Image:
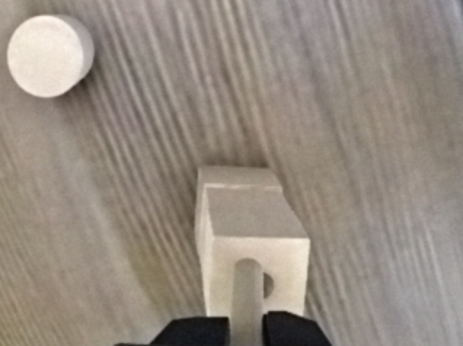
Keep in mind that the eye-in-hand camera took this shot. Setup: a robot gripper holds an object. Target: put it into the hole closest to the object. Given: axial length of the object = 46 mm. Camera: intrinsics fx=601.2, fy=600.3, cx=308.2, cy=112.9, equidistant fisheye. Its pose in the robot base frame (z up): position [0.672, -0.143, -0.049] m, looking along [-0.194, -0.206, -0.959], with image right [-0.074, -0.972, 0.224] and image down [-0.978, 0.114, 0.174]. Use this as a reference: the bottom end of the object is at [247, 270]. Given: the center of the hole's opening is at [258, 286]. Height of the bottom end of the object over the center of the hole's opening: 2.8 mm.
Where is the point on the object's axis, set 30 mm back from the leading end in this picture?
[246, 330]

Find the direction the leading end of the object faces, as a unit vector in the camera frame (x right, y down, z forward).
[-0.08, -0.26, 0.96]

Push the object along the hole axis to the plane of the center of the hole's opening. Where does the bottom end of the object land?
[246, 266]

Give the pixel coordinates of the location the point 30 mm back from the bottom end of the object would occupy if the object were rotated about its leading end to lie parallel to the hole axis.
[264, 321]

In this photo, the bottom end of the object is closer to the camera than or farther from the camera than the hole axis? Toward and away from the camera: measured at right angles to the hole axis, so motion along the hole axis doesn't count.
Closer

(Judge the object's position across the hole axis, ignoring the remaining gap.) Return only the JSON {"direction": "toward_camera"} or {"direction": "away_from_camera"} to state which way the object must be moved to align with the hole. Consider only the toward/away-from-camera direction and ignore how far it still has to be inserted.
{"direction": "away_from_camera"}

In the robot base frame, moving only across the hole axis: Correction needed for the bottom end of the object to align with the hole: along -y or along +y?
-y

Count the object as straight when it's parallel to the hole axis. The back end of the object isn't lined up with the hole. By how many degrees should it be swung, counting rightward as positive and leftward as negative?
+9°

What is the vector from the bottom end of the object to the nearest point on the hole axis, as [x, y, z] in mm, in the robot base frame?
[-7.2, -2.8, 0.0]

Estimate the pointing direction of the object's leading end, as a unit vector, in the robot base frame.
[0.07, -0.15, -0.99]

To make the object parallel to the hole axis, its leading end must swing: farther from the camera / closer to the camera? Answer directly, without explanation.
Farther

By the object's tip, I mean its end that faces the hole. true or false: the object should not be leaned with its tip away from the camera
false

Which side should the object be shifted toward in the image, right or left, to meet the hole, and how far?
Right, 1.5 mm

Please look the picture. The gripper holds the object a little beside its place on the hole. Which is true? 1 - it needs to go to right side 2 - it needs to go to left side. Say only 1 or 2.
1

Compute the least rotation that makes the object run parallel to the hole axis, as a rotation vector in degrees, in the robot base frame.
[9, 4, 0]
